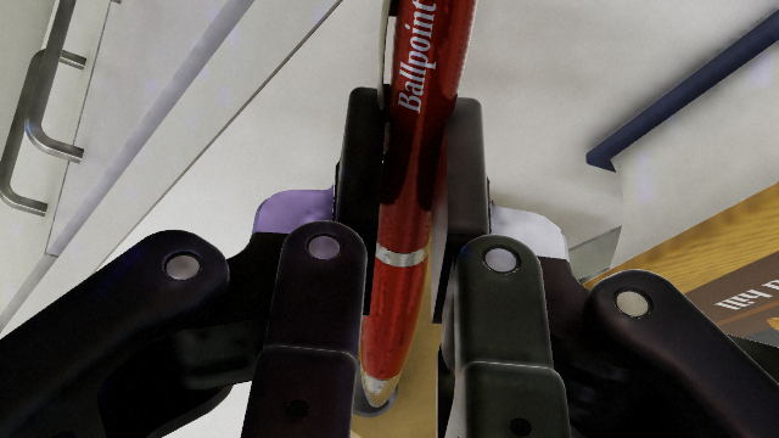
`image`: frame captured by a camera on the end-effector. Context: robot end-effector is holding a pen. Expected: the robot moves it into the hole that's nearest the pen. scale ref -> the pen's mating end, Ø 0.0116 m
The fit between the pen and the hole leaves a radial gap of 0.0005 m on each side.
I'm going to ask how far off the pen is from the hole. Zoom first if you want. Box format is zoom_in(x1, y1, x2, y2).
zoom_in(250, 238, 450, 438)
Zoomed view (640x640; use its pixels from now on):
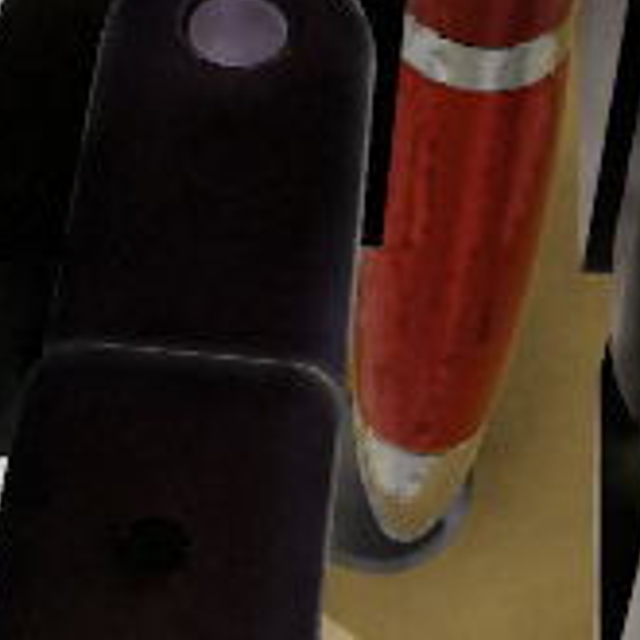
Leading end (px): (403, 522)
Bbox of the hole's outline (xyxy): [298, 400, 460, 560]
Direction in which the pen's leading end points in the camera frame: [-0.10, 0.73, 0.67]

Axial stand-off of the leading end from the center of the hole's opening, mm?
Unclear from nearly end-on: roughly 0 to 15 mm. A look from the side would help.
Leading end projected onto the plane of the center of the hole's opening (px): (403, 527)
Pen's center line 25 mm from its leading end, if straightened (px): (412, 431)

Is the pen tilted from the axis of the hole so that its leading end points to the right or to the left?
Left

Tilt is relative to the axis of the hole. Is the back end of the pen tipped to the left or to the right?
right

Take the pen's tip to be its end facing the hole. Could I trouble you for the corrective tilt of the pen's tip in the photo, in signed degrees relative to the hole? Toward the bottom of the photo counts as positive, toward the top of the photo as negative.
-21.5°

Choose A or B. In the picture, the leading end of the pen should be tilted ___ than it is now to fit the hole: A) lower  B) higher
B

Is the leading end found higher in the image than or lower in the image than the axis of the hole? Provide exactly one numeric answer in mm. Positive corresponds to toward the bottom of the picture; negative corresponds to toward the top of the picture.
+3.7

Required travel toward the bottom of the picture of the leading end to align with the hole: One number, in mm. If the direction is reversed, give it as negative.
-3.7
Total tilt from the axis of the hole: 21.9°
